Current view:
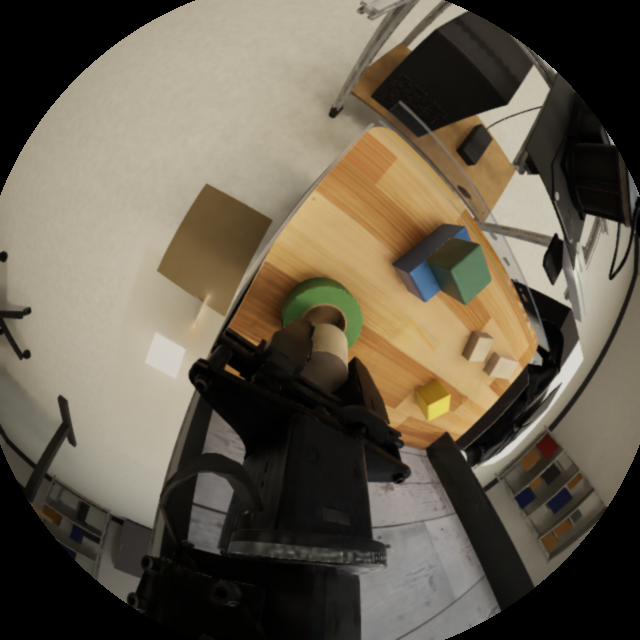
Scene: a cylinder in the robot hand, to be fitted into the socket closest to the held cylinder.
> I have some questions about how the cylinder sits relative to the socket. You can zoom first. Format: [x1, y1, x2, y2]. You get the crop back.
[250, 280, 360, 390]
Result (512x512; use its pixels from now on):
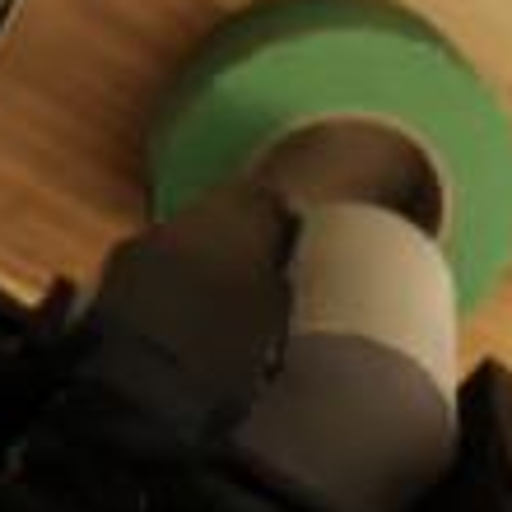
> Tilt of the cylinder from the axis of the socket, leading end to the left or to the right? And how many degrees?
Right, 13 degrees
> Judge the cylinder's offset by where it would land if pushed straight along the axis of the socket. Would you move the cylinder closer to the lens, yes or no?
Yes
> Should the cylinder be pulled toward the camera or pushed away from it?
pulled
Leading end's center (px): [345, 297]
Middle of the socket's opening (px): [341, 214]
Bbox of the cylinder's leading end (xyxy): [240, 201, 453, 383]
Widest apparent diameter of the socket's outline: 208 px
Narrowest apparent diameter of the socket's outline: 183 px
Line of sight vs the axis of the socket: 28 degrees
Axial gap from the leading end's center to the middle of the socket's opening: 18.0 mm
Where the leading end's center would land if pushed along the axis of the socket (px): [326, 236]
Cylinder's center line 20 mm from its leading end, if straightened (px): [372, 381]
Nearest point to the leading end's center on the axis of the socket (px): [362, 274]
